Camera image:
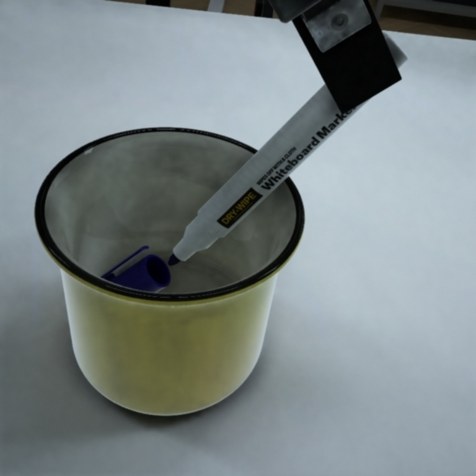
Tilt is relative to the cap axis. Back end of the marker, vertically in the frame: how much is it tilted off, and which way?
10°, up
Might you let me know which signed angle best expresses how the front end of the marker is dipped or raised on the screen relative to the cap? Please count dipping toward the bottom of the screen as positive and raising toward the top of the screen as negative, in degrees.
+10°
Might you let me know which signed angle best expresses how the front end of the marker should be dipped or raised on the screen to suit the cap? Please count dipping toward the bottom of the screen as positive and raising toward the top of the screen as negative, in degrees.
-10°
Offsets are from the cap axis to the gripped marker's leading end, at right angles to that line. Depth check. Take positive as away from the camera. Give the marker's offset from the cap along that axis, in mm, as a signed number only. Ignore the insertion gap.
+2.6
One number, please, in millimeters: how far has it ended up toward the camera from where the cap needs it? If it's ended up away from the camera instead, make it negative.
-2.6 mm
